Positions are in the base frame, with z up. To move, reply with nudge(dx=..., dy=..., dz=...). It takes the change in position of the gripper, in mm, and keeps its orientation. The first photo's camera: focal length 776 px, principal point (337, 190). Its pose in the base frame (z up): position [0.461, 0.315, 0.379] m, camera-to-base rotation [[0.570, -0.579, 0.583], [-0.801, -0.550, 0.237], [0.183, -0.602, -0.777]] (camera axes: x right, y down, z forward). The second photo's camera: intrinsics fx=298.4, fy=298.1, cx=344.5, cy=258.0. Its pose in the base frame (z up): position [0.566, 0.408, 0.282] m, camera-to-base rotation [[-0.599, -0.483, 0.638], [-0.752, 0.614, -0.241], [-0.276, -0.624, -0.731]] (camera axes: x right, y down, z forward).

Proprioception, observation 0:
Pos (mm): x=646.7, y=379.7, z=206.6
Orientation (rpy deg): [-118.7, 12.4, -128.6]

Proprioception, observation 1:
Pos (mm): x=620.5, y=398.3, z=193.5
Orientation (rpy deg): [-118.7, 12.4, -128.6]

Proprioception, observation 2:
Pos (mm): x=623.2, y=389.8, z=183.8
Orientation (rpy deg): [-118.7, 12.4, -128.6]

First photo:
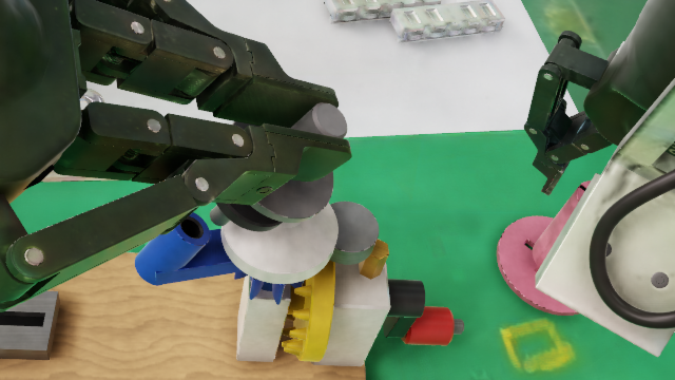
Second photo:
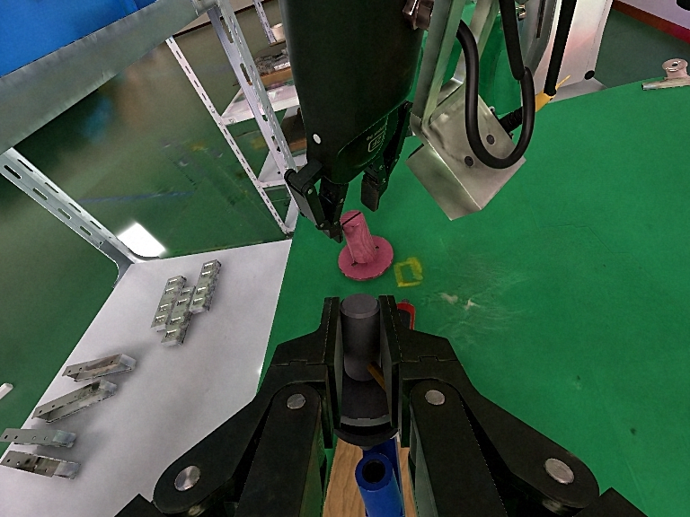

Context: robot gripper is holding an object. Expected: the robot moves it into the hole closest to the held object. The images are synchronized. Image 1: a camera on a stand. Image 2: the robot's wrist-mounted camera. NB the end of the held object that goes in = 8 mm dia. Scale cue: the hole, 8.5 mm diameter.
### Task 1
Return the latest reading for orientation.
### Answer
[-118.7, 12.4, -128.6]
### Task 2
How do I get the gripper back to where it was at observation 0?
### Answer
nudge(dx=23.5, dy=-10.1, dz=22.8)
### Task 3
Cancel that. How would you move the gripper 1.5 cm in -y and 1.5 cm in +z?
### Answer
nudge(dx=0.0, dy=-15.0, dz=15.0)
